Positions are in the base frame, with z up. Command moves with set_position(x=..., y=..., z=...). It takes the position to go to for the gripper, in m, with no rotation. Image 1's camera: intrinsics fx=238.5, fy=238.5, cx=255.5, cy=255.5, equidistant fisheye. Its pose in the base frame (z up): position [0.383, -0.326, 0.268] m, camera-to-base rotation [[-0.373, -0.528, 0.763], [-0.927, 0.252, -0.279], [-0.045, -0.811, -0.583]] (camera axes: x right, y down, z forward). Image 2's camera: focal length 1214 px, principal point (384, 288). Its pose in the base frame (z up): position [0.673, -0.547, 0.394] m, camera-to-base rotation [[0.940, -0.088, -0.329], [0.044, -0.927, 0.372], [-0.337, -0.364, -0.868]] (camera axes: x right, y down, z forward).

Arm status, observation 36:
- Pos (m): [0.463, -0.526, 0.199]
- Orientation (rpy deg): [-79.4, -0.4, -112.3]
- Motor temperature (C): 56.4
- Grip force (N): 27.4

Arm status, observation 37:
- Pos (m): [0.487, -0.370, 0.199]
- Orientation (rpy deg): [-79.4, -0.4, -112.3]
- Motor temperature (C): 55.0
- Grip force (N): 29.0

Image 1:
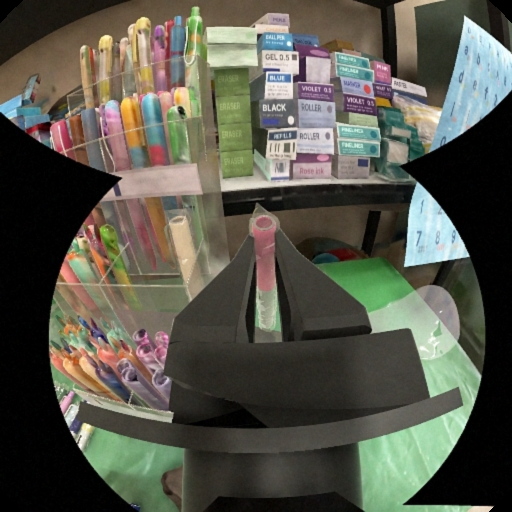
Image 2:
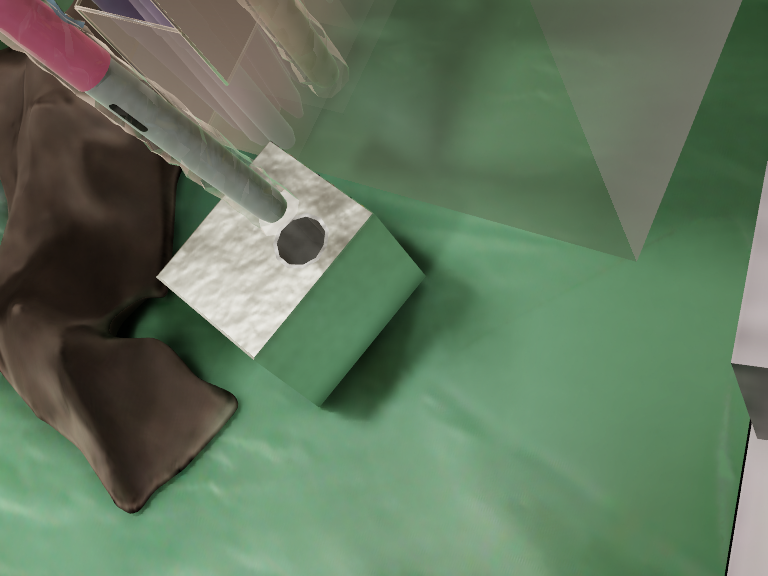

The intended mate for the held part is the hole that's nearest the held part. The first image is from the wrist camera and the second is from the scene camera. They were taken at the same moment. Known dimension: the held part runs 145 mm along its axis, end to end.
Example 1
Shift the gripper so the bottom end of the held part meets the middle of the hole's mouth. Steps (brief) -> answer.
Now at [0.487, -0.370, 0.199]
Move by [-0.003, 0.001, -0.024]
x: 0.487 - 0.003 = 0.484
y: -0.370 + 0.001 = -0.369
z: 0.199 - 0.024 = 0.175
Answer: set_position(x=0.484, y=-0.369, z=0.175)
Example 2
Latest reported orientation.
[-79.4, -0.4, -112.3]
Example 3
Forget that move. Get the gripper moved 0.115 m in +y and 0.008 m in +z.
set_position(x=0.487, y=-0.255, z=0.207)
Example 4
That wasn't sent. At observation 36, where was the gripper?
[0.463, -0.526, 0.199]
